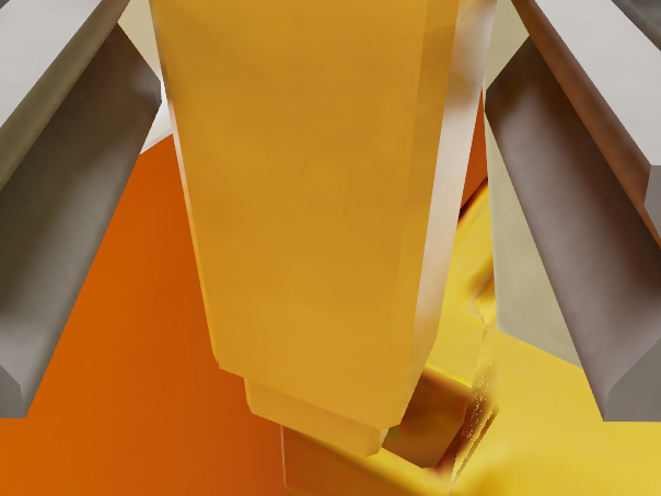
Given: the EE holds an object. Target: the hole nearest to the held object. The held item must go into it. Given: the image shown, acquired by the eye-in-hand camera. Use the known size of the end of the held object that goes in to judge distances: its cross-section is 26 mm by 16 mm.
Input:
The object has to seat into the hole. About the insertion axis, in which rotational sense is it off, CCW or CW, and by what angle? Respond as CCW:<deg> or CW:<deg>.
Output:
CCW:9
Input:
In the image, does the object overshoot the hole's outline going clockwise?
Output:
No.
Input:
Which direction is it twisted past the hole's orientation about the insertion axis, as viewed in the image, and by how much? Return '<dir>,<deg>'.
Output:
counterclockwise,9
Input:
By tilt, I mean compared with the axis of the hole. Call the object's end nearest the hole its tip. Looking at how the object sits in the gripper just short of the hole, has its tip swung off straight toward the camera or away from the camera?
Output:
Its tip has swung 8° away from the camera.
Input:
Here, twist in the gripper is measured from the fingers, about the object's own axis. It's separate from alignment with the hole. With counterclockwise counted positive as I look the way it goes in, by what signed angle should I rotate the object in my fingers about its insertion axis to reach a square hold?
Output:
23°
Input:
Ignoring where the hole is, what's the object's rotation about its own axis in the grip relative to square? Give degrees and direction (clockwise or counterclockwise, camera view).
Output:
23° clockwise
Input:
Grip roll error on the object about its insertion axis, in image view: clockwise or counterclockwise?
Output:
clockwise
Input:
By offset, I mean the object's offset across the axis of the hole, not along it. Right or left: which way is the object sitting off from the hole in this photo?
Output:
left
